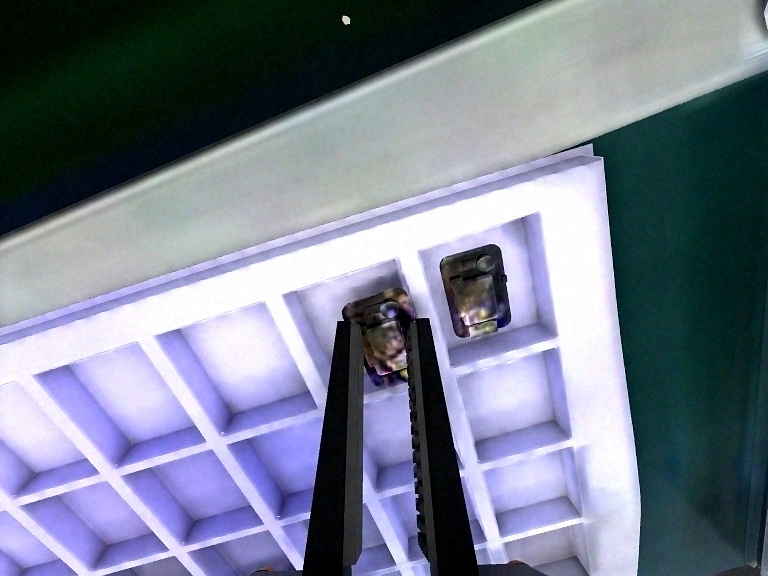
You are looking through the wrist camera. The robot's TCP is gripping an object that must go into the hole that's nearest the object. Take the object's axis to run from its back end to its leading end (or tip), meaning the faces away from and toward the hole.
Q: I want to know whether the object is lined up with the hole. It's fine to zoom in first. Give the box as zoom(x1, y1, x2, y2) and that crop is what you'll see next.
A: zoom(200, 140, 550, 490)
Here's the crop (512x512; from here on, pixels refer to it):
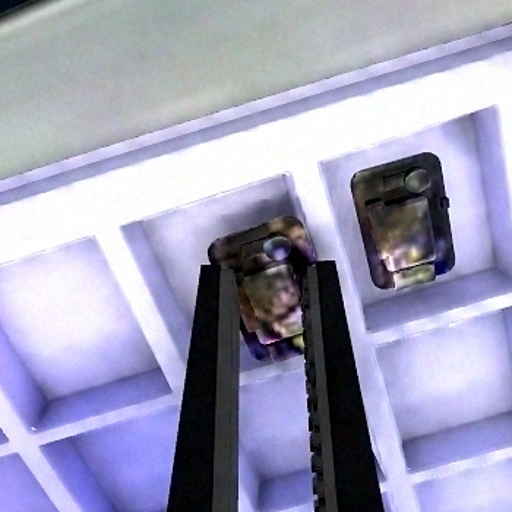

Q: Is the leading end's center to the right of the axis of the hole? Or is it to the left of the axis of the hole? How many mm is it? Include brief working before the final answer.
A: Leading end at [275, 290], hole at [238, 287]
Gap along the axis ≈ 4.0 mm
Pushed straight in, it lands at [274, 283]
Its miss has a component of 36.4 px to the right
Scale that way ≈ 3.57 px/mm
Offset = 36.4 / 3.57 = 10.2 mm
Answer: 10.2 mm right

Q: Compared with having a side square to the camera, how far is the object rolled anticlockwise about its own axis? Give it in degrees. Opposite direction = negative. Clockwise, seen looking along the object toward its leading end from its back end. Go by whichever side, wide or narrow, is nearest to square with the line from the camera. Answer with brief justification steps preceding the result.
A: Across its leading end, its midline runs from [230, 305] to [321, 275]
Square to the camera, that would run from [227, 295] to [323, 286]
So it's rolled about 14° anticlockwise
Answer: 14

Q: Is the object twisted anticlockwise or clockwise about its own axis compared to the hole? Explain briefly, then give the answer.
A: Across its leading end, its midline runs from [230, 305] to [321, 275]
Matched to the hole, that would run from [229, 304] to [321, 276]
So it's rolled about 2° anticlockwise
Answer: Anticlockwise
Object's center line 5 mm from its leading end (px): [276, 300]
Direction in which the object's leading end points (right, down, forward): [-0.04, -0.34, 0.94]
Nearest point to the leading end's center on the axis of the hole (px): [238, 295]
